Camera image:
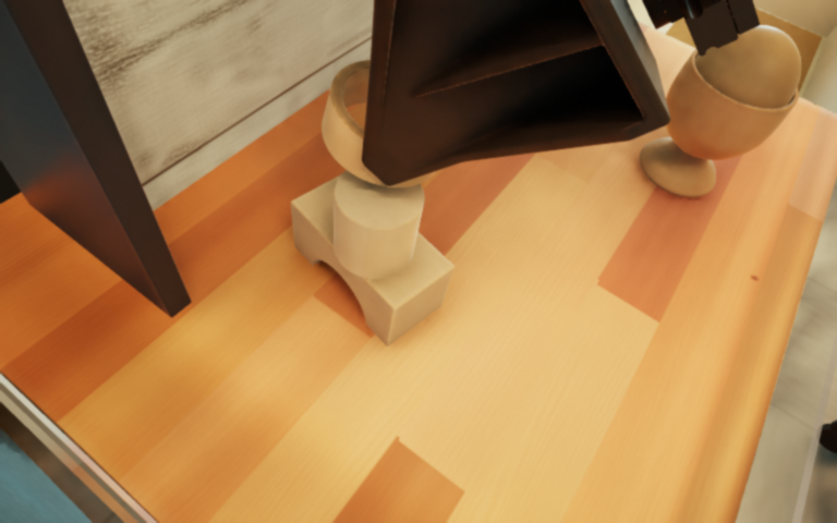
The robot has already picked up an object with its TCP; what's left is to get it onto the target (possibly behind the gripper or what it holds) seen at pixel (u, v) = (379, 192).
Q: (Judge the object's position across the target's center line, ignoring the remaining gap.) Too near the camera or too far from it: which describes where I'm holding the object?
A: Too far from it.
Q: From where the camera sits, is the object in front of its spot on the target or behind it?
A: behind
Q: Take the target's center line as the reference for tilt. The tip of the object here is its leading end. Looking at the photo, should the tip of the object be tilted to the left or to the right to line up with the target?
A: To the right.
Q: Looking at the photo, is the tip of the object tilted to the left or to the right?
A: To the left.
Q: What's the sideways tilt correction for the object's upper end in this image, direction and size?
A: Left, 11°
